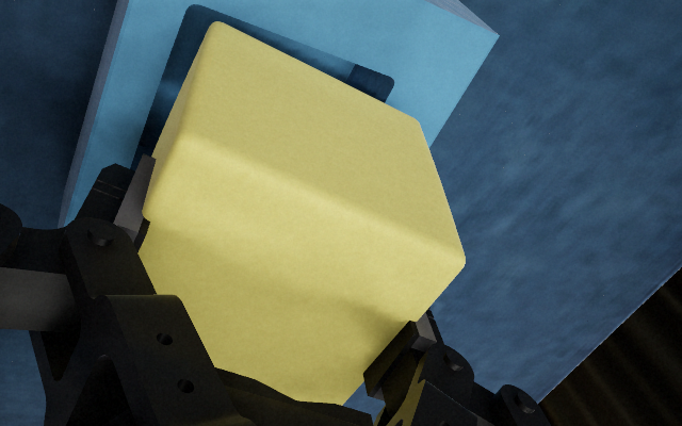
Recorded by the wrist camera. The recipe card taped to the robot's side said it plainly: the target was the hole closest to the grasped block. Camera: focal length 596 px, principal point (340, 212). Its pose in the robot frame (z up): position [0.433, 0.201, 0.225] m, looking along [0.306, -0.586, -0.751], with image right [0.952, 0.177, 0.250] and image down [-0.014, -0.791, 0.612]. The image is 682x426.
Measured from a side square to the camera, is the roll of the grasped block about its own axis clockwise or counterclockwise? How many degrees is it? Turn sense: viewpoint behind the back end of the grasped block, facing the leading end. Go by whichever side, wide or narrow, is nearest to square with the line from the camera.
clockwise, 21°
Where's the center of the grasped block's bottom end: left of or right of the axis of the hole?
right
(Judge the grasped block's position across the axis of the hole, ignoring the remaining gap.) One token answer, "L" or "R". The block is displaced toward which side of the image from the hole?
R
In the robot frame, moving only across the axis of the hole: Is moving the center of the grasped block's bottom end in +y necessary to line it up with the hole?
yes
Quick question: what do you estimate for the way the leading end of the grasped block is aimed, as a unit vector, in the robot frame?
[0.21, -0.01, -0.98]
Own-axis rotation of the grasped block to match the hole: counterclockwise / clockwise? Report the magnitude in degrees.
counterclockwise, 3°
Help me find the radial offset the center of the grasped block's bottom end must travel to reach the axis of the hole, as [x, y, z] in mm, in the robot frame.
[-3.5, 2.4, 0.0]
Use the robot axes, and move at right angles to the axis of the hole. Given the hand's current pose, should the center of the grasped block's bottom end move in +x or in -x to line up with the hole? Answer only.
-x
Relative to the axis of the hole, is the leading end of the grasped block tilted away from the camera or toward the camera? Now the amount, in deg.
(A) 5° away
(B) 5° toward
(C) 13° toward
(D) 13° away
A
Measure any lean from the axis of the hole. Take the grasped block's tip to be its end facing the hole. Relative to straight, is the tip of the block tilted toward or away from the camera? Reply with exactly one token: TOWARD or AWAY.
AWAY
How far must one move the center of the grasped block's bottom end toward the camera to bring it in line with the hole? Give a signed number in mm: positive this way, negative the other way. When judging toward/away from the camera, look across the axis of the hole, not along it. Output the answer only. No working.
3.4
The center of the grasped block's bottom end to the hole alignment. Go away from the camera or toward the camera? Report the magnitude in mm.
toward, 3.4 mm
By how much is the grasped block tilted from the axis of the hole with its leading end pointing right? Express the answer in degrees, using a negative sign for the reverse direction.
11
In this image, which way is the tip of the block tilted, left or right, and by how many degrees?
Right, 11 degrees
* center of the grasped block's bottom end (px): (273, 159)
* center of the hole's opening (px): (258, 137)
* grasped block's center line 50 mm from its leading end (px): (265, 258)
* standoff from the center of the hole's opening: 9.9 mm
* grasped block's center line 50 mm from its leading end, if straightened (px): (304, 261)
